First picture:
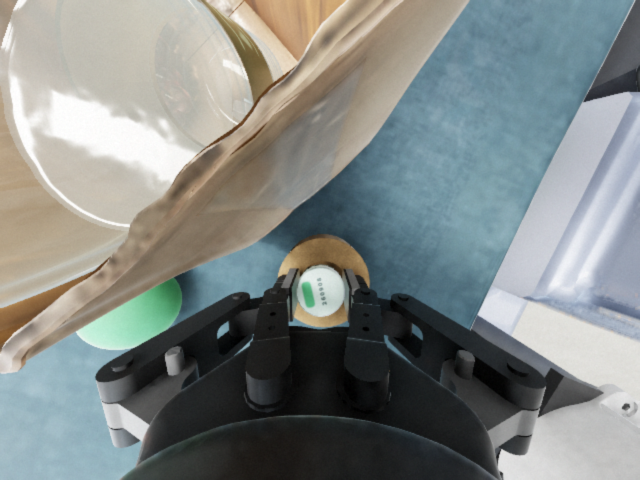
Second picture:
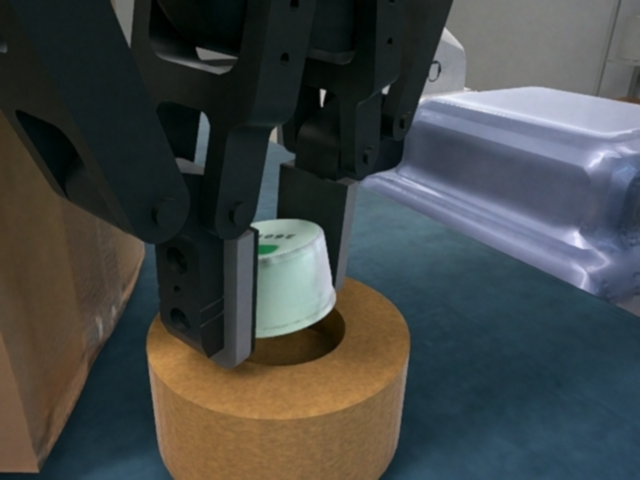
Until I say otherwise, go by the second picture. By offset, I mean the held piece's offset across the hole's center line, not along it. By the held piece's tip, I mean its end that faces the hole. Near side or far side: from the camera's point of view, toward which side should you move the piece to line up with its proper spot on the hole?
Far side
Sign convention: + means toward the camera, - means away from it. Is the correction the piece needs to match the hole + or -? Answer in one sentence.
The correction is -.
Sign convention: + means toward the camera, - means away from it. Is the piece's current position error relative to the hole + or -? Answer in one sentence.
The error is +.
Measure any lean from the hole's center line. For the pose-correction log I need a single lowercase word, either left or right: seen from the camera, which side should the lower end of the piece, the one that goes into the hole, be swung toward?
left
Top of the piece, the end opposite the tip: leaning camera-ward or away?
Away
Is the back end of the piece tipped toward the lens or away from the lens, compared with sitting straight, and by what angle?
Away from the lens, 6°
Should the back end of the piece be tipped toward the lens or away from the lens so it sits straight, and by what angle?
Toward the lens, 6°
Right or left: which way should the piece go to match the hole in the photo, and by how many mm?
Right, 1.6 mm
